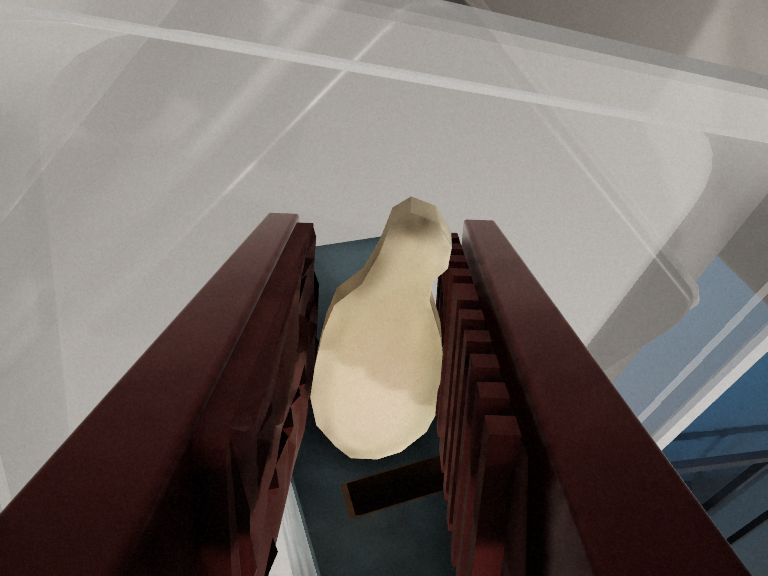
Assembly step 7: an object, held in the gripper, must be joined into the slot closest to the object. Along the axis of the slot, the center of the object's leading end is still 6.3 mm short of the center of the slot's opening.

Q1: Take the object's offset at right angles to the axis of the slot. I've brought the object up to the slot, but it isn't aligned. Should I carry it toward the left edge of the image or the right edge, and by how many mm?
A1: The right edge, 6.7 mm
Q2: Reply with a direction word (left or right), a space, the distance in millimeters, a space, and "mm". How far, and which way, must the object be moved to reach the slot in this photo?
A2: right 6.7 mm
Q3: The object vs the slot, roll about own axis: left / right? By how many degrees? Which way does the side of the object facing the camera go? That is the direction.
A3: 18.1 degrees left
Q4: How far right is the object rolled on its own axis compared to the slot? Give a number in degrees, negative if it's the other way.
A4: -18.1
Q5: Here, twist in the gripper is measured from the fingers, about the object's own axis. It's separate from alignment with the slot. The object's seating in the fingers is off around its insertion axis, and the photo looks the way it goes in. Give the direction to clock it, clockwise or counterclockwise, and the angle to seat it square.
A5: clockwise, 5.2°
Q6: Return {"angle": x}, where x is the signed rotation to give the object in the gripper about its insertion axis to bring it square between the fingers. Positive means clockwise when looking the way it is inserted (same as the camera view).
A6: {"angle": 5.2}
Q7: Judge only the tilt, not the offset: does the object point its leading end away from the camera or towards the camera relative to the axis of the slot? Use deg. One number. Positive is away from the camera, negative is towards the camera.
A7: -13.0
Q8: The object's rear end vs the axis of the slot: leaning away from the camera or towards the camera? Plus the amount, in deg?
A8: 13.0 degrees away
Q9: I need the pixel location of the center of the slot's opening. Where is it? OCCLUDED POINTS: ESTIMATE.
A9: (412, 481)
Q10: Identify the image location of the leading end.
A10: (367, 451)
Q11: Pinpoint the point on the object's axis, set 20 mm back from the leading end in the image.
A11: (392, 326)
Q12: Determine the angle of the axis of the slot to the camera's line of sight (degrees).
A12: 29.0
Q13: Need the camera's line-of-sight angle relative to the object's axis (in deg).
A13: 43.5
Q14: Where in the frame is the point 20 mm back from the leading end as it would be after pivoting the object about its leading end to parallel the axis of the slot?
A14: (385, 353)
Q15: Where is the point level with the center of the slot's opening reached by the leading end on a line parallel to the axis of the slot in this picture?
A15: (363, 475)
